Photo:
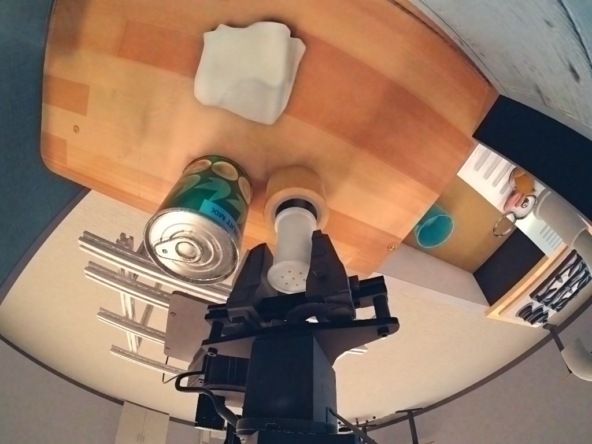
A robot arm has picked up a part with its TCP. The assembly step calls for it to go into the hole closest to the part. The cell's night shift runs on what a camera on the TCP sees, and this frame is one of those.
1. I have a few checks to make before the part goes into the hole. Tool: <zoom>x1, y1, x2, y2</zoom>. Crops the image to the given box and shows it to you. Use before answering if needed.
<zoom>220, 150, 350, 280</zoom>
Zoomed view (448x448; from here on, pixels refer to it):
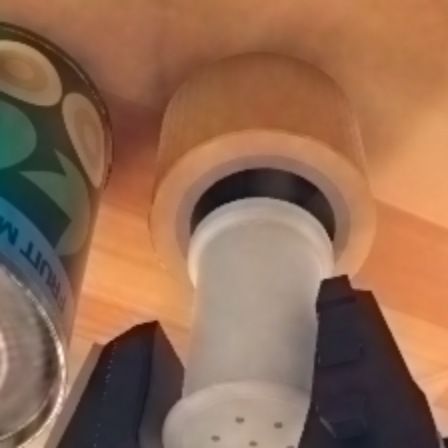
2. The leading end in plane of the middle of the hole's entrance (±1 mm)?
no
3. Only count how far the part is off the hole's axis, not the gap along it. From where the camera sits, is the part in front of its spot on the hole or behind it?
behind
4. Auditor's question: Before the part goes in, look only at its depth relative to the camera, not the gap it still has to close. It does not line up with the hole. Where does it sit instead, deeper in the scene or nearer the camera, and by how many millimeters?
Deeper in the scene, 2.3 mm
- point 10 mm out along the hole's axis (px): (263, 258)
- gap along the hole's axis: 5.5 mm
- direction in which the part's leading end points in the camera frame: [0.02, -0.62, 0.79]
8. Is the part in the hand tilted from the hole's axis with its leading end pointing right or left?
right
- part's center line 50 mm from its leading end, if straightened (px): (265, 438)
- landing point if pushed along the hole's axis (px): (260, 238)
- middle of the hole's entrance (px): (262, 229)
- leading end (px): (260, 254)
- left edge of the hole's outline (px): (190, 231)
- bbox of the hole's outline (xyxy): [190, 168, 335, 285]
